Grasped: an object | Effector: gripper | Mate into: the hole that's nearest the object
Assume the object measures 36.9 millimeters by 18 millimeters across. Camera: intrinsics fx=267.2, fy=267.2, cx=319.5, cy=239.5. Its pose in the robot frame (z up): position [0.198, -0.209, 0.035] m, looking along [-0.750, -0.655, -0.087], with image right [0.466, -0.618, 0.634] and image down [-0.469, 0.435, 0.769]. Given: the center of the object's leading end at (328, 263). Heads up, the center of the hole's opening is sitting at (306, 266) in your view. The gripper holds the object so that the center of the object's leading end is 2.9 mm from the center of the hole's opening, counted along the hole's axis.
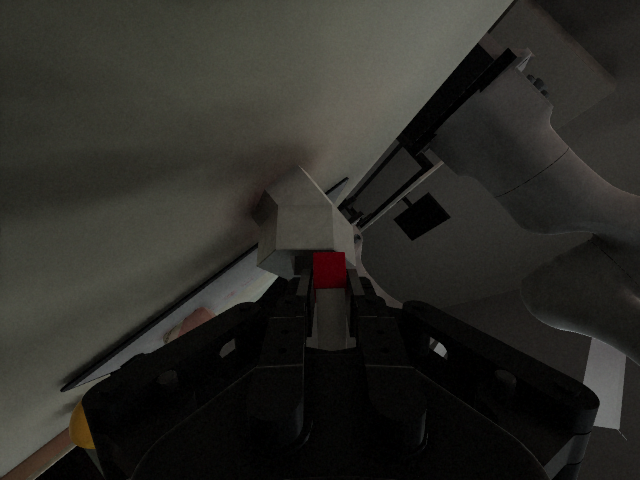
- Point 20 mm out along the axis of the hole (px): (306, 296)
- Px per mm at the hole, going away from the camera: 0.5
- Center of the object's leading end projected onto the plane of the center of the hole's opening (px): (328, 259)
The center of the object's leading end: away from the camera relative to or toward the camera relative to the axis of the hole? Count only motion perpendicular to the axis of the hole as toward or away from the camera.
Toward
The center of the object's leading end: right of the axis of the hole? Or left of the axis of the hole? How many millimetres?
Right, 14.3 mm
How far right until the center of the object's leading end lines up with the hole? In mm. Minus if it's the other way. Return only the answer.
-14.3
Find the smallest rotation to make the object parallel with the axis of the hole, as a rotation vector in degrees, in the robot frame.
[0, 0, 0]
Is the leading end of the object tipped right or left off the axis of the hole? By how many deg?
0°
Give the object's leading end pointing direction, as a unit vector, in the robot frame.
[0.09, -0.66, -0.74]
